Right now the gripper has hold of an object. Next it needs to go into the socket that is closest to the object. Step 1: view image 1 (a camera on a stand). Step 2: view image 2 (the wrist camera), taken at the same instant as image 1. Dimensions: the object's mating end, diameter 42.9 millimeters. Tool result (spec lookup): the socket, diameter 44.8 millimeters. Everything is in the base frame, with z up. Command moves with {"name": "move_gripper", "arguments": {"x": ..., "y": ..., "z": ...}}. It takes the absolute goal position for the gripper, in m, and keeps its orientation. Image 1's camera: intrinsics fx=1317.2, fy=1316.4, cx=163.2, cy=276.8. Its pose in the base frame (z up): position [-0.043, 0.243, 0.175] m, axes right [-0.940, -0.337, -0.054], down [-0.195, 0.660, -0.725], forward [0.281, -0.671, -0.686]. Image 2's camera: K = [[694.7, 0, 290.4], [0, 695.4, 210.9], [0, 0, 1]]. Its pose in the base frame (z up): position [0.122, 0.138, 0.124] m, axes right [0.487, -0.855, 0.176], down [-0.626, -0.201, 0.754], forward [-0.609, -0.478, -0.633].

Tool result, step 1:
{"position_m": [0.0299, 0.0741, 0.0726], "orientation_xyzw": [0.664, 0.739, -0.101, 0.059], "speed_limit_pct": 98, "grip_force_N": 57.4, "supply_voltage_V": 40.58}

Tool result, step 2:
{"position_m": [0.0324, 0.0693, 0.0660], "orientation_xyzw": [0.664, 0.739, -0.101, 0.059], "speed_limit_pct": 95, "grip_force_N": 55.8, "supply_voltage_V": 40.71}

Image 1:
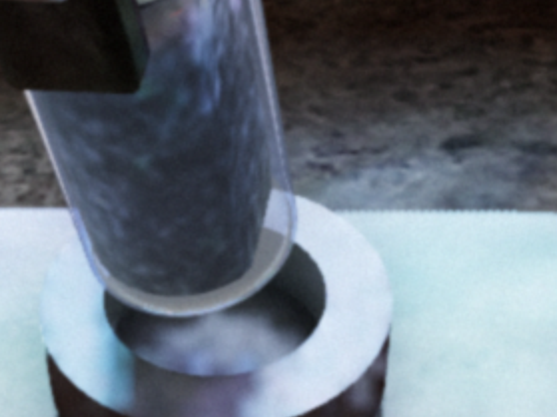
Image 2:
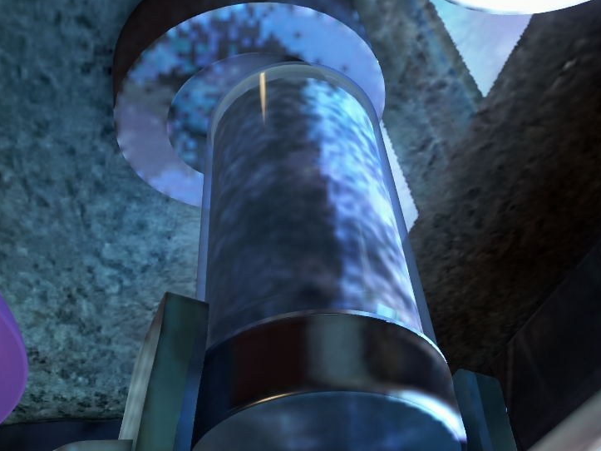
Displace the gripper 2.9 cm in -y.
{"name": "move_gripper", "arguments": {"x": 0.0324, "y": 0.0403, "z": 0.0660}}
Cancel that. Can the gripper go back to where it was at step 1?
{"name": "move_gripper", "arguments": {"x": 0.0299, "y": 0.0741, "z": 0.0726}}
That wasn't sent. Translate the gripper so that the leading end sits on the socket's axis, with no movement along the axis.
{"name": "move_gripper", "arguments": {"x": 0.0259, "y": 0.0759, "z": 0.0660}}
